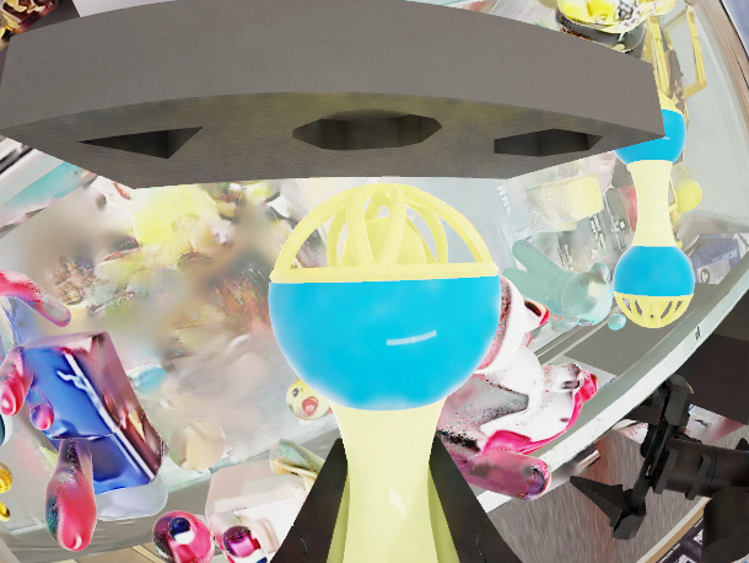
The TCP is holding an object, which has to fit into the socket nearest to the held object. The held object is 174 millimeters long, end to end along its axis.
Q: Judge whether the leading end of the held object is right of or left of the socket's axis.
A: right

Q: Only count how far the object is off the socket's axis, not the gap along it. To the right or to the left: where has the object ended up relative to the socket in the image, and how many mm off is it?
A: To the right, 3.4 mm

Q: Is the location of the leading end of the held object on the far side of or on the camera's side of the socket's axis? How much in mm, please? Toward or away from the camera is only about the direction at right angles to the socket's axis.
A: camera's side, 22.7 mm

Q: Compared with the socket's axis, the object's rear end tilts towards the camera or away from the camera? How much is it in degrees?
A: towards, 4°

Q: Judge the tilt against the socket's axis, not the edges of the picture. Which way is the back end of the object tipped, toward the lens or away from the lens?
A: Toward the lens

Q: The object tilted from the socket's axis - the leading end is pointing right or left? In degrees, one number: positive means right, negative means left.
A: 1
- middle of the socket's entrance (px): (366, 133)
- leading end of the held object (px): (380, 185)
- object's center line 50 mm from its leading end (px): (386, 364)
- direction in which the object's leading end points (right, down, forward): [-0.03, -1.00, 0.01]
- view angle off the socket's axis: 74°
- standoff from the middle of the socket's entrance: 22.0 mm
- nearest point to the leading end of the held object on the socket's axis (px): (370, 195)
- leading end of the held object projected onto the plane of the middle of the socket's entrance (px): (376, 111)
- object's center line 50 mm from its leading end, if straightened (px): (388, 361)
